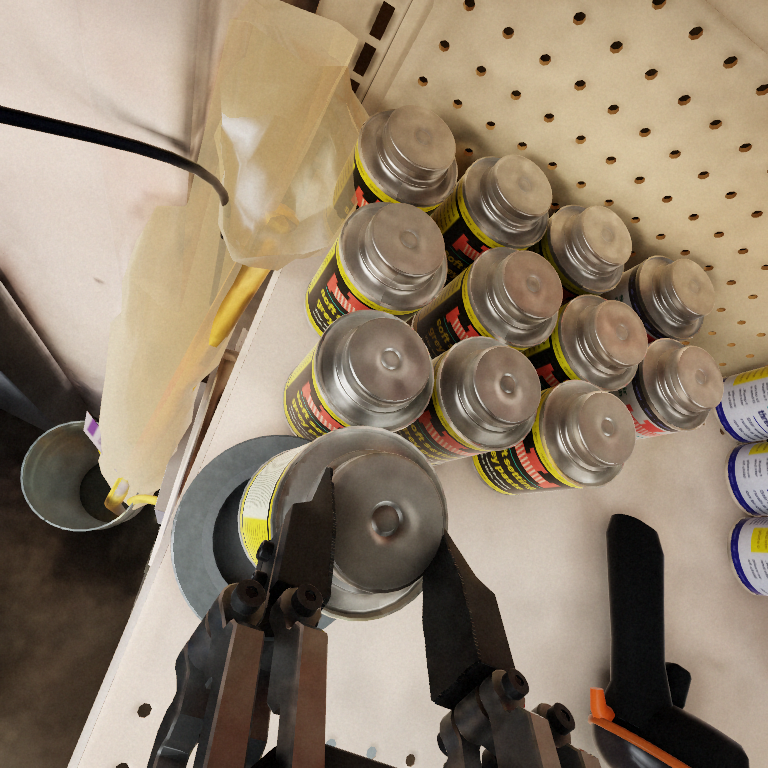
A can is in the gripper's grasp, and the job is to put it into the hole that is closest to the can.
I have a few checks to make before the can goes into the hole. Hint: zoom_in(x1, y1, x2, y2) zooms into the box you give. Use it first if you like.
zoom_in(140, 360, 460, 680)
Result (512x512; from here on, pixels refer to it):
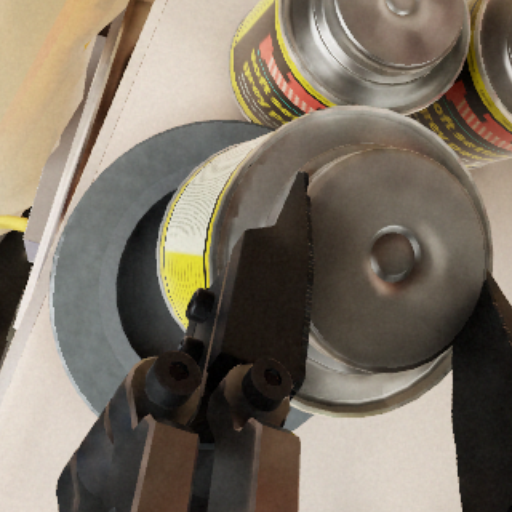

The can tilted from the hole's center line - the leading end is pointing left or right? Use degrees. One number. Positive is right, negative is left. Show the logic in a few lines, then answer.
Leading end at (267, 248)
50 mm back along its center line: (318, 252)
If it were straight, that would be at (316, 244)
The difference has a component of 2.1 px right
At about 3.76 px/mm, that's 2.1 / 3.76 = 0.6 mm
Its back end leans asin(0.6 / 50) = 1° that way, so its leading end points left
Final answer: -1

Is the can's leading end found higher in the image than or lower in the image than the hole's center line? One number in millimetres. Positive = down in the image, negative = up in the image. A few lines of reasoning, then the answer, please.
Leading end at (267, 248), hole at (225, 279)
Gap along the axis ≈ 25.2 mm
Pushed straight in, it lands at (248, 250)
Its miss has a component of 29.9 px up in the image
Scale that way ≈ 3.12 px/mm
Offset = 29.9 / 3.12 = 9.6 mm
Final answer: -9.6

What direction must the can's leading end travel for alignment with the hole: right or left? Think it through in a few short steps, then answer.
Leading end at (267, 248), hole at (225, 279)
Gap along the axis ≈ 25.2 mm
Pushed straight in, it lands at (248, 250)
Its miss has a component of 21.8 px right
Scale that way ≈ 2.98 px/mm
Offset = 21.8 / 2.98 = 7.3 mm
Final answer: left

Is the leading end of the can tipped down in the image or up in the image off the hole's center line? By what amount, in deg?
2 deg up

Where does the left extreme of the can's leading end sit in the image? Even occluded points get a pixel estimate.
(155, 247)
